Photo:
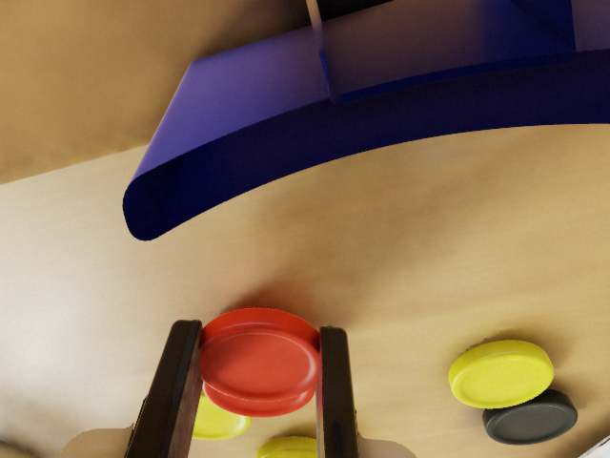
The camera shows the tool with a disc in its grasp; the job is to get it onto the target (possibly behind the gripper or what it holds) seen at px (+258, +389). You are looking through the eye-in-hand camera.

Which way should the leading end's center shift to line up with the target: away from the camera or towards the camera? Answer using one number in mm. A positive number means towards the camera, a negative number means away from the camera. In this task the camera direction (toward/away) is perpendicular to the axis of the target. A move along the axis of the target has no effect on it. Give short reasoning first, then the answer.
Leading end at (261, 348), target at (258, 389)
Gap along the axis ≈ 0.3 mm
Pushed straight on, it lands at (261, 347)
Its miss has a component of 42.6 px towards the camera
Scale that way ≈ 2.19 px/mm
Offset = 42.6 / 2.19 = 19.5 mm
Answer: -19.5
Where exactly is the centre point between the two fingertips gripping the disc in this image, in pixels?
(261, 351)
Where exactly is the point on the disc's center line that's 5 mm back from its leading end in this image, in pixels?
(259, 365)
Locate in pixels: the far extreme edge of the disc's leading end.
(258, 383)
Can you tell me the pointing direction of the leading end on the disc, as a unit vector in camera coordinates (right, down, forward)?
[0.00, -0.64, 0.77]
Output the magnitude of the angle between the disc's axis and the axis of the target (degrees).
0°
